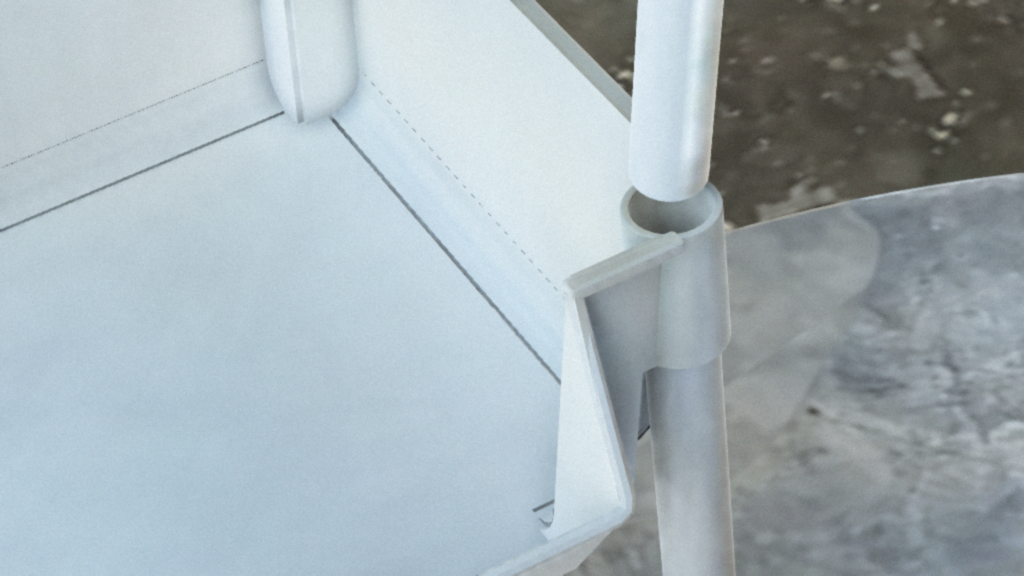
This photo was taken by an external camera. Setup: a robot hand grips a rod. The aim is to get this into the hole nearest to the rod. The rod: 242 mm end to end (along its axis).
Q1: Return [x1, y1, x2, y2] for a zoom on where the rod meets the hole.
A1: [480, 0, 800, 320]
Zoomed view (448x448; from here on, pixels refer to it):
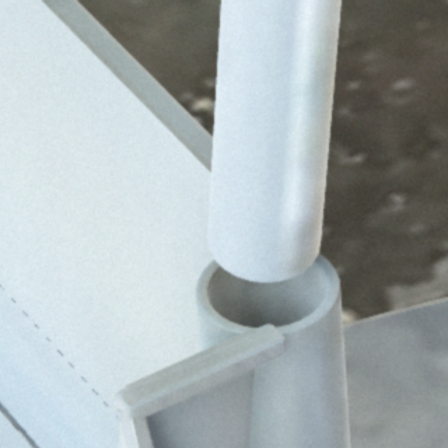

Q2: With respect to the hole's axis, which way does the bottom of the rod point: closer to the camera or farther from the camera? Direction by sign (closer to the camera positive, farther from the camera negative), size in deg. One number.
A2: -6

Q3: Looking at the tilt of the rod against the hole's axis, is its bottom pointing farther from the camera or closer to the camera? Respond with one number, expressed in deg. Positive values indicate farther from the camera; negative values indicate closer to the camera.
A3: 6

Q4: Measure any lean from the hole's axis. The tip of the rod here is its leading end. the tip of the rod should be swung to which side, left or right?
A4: right

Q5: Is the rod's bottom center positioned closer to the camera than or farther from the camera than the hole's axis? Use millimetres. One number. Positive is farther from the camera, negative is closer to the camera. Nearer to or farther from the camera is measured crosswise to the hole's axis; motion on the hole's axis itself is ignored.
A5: 4.6

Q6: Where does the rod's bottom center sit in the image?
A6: (263, 242)

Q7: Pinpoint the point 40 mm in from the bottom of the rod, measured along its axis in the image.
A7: (280, 12)

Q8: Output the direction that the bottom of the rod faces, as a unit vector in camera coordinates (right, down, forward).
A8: [-0.01, 0.66, 0.75]

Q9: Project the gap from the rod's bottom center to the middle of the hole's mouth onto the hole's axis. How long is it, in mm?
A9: 3.6 mm

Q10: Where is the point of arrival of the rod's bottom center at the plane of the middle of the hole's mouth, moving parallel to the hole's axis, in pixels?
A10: (265, 263)

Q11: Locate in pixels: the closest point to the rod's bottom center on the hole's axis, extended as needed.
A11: (265, 266)
